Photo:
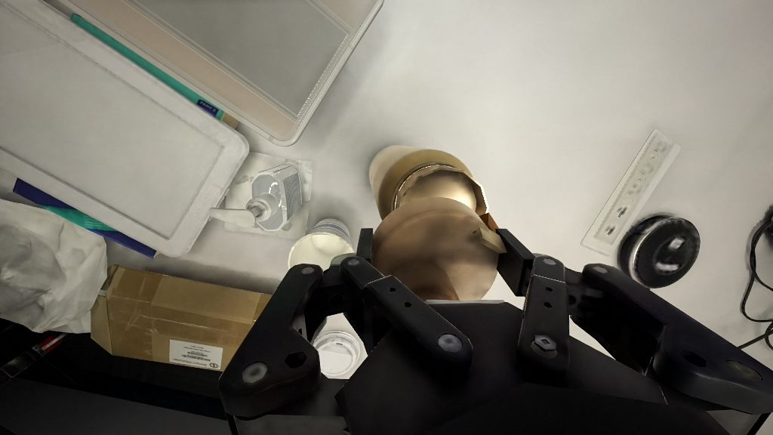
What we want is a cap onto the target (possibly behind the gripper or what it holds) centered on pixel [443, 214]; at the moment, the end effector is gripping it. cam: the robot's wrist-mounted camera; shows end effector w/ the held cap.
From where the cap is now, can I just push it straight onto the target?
Not yet. Swing the cap's tail end 7° toward the top of the picture, pivoting on its leading end. Shift the cap 16.8 mm right and 17.6 mm toward the top of the picture. Then slide it straight on.
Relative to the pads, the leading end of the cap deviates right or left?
Left
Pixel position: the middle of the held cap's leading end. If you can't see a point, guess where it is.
(428, 252)
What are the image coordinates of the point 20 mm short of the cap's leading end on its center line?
(436, 270)
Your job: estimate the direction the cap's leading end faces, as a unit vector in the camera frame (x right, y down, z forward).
[-0.09, -0.39, 0.92]
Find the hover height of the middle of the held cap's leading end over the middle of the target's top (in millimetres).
26.9 mm
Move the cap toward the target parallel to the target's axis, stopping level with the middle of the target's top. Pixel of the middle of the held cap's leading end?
(419, 238)
